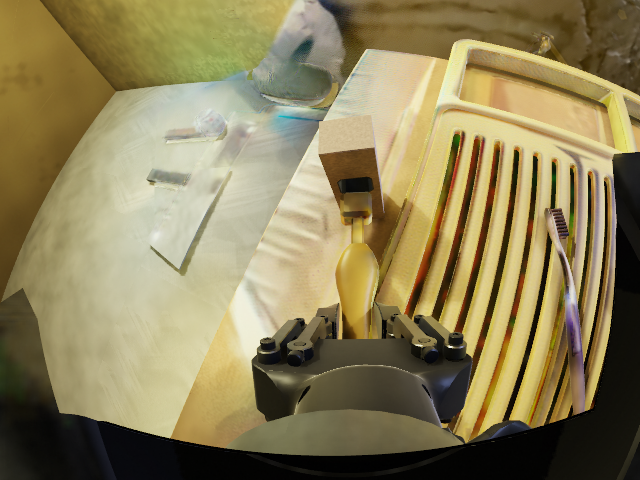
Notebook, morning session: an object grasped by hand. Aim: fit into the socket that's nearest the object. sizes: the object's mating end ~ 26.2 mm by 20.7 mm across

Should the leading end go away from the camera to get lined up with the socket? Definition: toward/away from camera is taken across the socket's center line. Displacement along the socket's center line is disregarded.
No

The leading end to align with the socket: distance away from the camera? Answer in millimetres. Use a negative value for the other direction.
-8.9

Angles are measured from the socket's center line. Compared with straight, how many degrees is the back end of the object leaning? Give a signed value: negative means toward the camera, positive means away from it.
-2°

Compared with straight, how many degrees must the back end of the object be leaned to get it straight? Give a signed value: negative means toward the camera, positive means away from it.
+2°

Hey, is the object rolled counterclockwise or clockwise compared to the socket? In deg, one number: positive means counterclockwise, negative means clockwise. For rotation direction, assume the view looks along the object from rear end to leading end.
-7

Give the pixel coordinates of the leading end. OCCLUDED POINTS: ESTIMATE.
[356, 196]

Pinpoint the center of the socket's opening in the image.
[355, 185]

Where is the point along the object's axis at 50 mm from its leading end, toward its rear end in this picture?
[358, 250]

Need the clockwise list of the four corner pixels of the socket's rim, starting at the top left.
[337, 180], [370, 176], [373, 191], [342, 194]

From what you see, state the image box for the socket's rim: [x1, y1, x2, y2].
[337, 176, 373, 194]

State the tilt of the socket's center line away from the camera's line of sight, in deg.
56°

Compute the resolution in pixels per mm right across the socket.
1.2

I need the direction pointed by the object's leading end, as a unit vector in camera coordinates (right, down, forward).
[0.02, -0.90, 0.45]

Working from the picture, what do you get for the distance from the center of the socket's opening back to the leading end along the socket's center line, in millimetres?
5.5 mm

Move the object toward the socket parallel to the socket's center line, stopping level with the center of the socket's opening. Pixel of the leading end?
[355, 191]
